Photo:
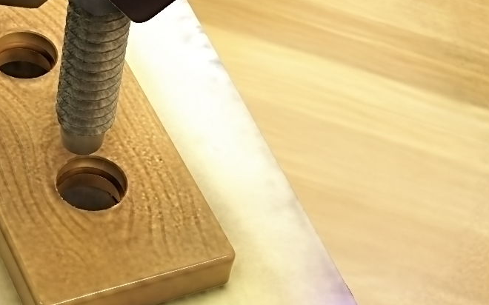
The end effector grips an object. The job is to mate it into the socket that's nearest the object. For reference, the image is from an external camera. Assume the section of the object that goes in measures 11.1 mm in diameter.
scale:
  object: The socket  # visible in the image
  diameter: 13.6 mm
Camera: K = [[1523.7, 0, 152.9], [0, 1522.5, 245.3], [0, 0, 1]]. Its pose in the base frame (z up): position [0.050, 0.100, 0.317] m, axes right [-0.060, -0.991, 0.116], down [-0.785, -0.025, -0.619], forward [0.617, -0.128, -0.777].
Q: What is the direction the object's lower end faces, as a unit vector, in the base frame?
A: [0.01, 0.02, -1.00]

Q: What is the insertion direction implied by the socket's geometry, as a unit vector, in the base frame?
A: [0.00, 0.00, -1.00]

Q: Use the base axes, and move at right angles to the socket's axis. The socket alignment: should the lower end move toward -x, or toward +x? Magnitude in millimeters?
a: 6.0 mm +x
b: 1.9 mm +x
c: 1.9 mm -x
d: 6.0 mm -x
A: d

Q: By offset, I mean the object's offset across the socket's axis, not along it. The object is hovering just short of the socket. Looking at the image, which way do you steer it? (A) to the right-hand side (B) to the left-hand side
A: A

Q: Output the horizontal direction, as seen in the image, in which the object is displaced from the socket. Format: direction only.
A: left

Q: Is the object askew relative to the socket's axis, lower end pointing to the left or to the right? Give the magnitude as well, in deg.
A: left, 1°

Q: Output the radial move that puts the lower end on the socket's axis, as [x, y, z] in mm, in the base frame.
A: [-6.0, -2.2, 0.0]

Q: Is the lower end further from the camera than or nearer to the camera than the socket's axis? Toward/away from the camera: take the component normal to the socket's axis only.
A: further

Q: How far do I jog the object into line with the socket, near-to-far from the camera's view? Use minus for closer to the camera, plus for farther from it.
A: -5.7 mm

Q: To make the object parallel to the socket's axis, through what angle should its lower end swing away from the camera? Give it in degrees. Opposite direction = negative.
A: 0

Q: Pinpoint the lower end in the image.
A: (81, 140)

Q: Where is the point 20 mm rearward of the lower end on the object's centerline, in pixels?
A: (91, 66)

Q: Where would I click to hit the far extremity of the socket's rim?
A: (94, 156)

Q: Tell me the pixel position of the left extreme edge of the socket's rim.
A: (55, 178)

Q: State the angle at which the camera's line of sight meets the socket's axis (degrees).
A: 41°

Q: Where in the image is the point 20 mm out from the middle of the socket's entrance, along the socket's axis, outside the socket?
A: (100, 111)

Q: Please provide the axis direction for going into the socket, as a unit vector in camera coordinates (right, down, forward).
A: [-0.12, 0.62, 0.78]

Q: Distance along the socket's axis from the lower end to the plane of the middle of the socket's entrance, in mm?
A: 5.4 mm

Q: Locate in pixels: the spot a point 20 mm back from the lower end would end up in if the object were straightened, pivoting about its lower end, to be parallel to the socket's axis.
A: (89, 66)

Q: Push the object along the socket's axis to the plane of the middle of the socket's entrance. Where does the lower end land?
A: (79, 159)
